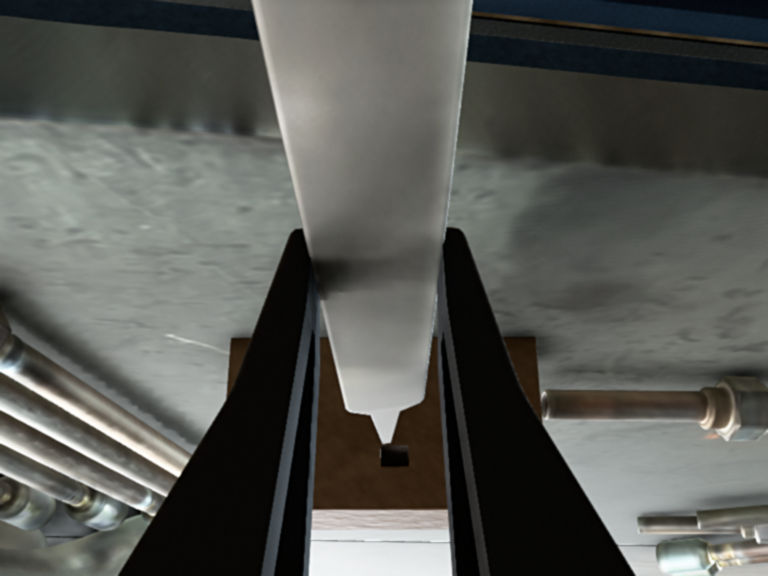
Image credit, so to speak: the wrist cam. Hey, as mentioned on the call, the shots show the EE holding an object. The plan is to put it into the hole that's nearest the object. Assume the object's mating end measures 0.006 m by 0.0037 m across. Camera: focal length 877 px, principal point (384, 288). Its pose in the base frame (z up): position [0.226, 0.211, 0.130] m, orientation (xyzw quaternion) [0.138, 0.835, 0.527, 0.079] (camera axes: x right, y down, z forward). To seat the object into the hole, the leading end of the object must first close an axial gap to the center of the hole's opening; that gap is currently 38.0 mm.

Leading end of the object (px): (386, 440)
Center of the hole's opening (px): (394, 455)
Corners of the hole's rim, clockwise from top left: (380, 445), (408, 445), (409, 466), (380, 466)
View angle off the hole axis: 15°
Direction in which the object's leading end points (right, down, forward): [0.01, 0.35, 0.94]
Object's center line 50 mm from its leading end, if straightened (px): (386, 389)
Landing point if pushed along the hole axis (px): (385, 468)
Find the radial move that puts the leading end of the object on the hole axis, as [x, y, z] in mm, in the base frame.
[-3.2, 1.0, -4.8]
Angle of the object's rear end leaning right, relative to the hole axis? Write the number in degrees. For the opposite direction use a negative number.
-1
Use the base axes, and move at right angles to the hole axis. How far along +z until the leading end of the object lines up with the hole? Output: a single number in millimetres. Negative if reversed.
-4.8
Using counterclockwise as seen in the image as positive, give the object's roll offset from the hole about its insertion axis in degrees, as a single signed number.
7
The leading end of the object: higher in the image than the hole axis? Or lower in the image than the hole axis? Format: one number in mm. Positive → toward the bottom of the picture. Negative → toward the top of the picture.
4.8
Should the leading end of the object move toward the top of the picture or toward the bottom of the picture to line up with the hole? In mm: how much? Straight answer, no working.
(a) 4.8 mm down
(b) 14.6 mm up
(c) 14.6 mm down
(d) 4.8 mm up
d
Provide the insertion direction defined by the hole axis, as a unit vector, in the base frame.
[0.31, 0.95, 0.00]
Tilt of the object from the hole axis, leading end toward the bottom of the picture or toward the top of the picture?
Up
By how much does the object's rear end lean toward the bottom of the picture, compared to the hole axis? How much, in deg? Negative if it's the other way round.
5
